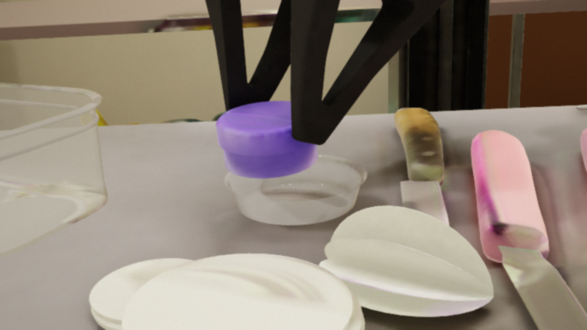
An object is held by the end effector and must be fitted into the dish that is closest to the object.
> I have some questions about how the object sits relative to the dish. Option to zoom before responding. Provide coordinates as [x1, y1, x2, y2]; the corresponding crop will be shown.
[150, 40, 440, 330]
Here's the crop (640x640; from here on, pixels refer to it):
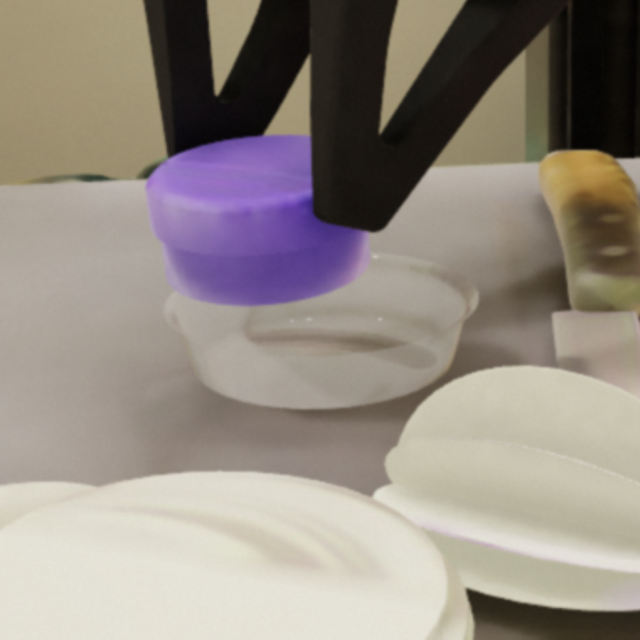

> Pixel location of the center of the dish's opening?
(321, 300)

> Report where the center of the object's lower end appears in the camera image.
(268, 264)

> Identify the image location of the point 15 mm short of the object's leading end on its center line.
(259, 186)

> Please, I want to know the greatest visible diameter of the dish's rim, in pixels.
297 px

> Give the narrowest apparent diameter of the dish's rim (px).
98 px

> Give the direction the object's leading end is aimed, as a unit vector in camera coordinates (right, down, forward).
[0.08, 0.92, 0.38]

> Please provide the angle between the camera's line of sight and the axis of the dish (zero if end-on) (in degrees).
71 degrees

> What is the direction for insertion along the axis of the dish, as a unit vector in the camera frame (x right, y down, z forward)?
[0.05, 0.95, 0.31]

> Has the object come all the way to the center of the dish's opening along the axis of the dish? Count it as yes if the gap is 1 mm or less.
no

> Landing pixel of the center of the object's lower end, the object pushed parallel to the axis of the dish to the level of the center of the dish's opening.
(271, 322)

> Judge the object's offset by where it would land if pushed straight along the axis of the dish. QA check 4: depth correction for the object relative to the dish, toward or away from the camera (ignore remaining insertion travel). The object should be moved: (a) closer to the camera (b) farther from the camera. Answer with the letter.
b

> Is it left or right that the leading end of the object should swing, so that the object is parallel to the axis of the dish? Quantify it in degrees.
left, 2 degrees

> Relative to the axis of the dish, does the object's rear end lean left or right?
left

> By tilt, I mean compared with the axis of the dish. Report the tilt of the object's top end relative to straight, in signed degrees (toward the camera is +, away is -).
+4°
